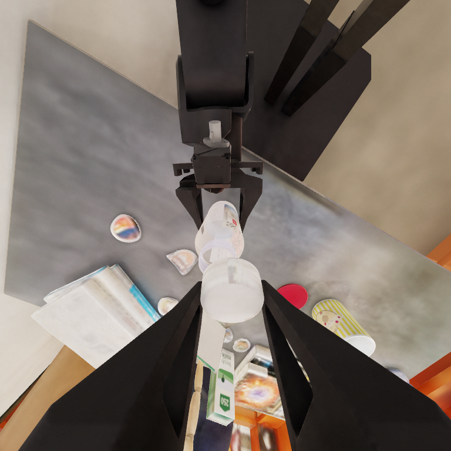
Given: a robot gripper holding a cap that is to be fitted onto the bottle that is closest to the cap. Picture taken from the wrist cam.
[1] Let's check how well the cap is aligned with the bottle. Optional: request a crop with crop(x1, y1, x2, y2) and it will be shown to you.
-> crop(170, 200, 290, 320)
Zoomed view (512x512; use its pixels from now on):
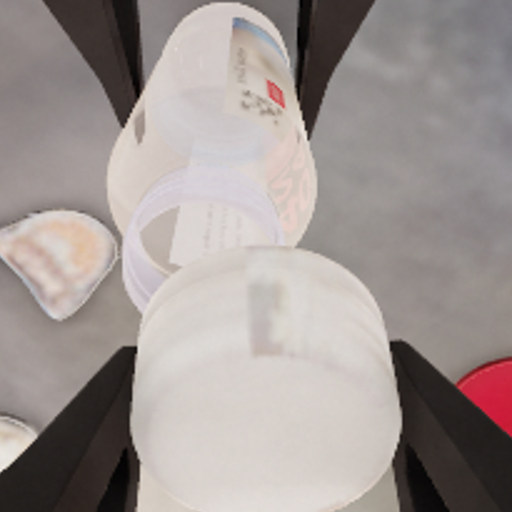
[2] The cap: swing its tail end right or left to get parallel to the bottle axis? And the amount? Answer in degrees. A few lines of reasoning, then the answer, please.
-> Leading end at x=261, y=339
20 mm back along its center line: x=266, y=442
If it were straight, that would be at x=264, y=430
The difference has a component of 2.0 px right
At about 6.93 px/mm, that's 2.0 / 6.93 = 0.3 mm
Its tail end leans asin(0.3 / 20) = 1° that way, so its leading end points left
Answer: left, 1°
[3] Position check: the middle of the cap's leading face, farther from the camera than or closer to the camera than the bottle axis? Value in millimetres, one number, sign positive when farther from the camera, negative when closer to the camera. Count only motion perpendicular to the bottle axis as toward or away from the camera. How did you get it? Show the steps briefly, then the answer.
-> Leading end at x=261, y=339, bottle at x=202, y=271
Gap along the axis ≈ 26.8 mm
Pushed straight on, it lands at x=258, y=257
Its miss has a component of 16.8 px closer to the camera
Scale that way ≈ 4.12 px/mm
Offset = 16.8 / 4.12 = 4.1 mm
Answer: -4.1
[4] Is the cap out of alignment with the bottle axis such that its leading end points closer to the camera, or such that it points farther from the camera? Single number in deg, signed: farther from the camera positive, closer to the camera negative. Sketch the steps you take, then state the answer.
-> Leading end at x=261, y=339
20 mm back along its center line: x=266, y=442
If it were straight, that would be at x=264, y=430
The difference has a component of 12.8 px farther from the camera
At about 5.53 px/mm, that's 12.8 / 5.53 = 2.3 mm
Its tail end leans asin(2.3 / 20) = 7° that way, so its leading end points closer to the camera
Answer: -7
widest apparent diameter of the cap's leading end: 242 px
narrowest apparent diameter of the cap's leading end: 184 px
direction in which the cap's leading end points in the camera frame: [0.00, -0.42, 0.91]
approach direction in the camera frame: [0.01, -0.31, 0.95]
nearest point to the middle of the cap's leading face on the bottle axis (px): x=192, y=356
